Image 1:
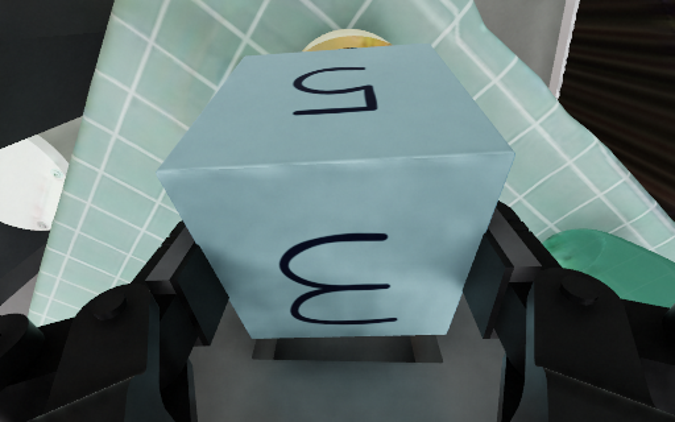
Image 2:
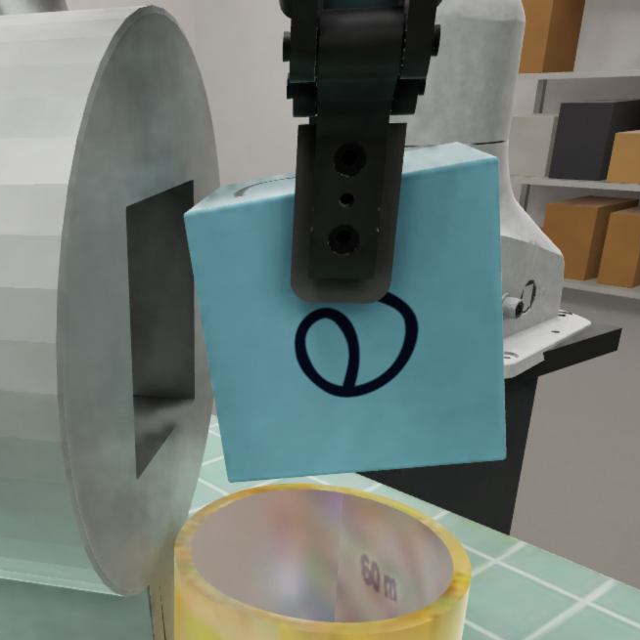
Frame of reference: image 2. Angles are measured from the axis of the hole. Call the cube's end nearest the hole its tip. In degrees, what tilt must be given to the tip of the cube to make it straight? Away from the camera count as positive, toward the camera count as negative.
+2°
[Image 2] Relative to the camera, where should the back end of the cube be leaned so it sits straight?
Toward the camera
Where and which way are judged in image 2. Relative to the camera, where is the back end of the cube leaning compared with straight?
Away from the camera
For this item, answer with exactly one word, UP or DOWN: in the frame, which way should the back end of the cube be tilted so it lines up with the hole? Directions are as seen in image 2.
DOWN
